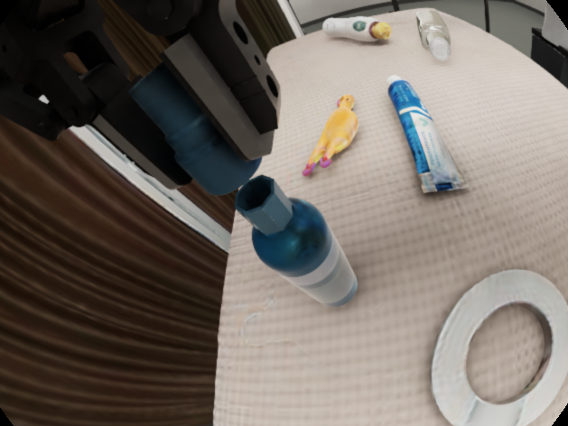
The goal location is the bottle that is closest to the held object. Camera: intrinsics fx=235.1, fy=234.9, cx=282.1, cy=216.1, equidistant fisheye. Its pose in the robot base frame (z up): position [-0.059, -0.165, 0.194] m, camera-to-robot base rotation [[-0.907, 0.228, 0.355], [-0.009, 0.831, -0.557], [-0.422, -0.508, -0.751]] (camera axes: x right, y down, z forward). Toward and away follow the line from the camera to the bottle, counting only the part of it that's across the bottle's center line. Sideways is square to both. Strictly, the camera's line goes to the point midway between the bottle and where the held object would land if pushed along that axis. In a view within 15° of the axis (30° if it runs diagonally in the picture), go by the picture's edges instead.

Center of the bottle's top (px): (253, 193)
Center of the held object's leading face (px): (232, 168)
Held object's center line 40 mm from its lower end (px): (153, 75)
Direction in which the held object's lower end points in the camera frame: [0.43, 0.53, 0.73]
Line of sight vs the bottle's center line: 50°
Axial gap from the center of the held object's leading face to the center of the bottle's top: 15.9 mm
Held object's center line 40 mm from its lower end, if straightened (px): (153, 76)
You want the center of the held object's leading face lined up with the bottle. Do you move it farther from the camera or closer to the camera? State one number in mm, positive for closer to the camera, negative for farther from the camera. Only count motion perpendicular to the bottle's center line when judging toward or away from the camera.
-1.5
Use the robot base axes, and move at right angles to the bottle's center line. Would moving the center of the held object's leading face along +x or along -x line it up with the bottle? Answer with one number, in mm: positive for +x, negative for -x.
1.1
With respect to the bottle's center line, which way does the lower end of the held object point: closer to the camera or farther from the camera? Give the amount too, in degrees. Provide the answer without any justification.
Closer, 2°
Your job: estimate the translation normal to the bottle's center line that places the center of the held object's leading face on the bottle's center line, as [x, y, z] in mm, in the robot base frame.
[1.1, -1.0, 0.0]
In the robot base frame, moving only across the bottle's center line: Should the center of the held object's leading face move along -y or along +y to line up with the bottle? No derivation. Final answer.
-y
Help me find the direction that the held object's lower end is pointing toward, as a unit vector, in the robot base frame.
[-0.01, 0.03, -1.00]
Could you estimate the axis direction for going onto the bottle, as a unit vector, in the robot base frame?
[0.00, 0.00, -1.00]
